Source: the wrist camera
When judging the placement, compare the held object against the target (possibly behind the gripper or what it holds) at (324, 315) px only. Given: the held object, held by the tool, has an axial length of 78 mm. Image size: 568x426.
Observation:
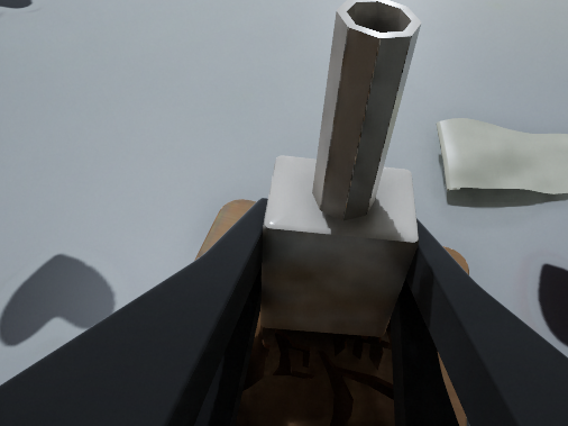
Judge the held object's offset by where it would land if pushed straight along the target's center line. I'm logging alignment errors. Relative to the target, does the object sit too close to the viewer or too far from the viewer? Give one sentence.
It sits too far from the viewer.
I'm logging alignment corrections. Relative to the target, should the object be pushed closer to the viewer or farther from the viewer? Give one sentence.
It should be pushed closer to the viewer.
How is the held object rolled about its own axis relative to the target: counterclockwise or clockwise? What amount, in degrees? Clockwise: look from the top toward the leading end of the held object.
counterclockwise, 9.7°
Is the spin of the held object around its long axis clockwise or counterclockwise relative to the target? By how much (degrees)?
counterclockwise, 9.7°
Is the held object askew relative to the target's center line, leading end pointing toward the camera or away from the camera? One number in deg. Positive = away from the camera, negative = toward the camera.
-0.3
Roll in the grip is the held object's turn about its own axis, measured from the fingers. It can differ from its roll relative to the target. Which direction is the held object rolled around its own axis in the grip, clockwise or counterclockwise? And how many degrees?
counterclockwise, 0.6°
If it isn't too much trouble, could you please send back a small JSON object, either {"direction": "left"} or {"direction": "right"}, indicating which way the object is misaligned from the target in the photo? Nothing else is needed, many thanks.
{"direction": "left"}
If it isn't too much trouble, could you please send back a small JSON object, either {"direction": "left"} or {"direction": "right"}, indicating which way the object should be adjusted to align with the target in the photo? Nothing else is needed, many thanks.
{"direction": "right"}
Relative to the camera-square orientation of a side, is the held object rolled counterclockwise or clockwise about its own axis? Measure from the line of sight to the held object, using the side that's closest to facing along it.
counterclockwise
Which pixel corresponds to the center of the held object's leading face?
(324, 295)
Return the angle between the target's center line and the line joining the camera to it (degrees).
29.3°
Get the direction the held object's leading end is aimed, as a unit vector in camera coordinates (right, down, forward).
[-0.15, 0.72, 0.67]
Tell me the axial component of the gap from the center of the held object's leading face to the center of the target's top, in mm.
2.8 mm
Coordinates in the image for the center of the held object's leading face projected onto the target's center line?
(325, 310)
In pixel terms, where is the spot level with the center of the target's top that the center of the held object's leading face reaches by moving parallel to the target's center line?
(323, 301)
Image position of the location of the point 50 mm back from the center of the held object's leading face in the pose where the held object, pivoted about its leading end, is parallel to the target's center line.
(353, 152)
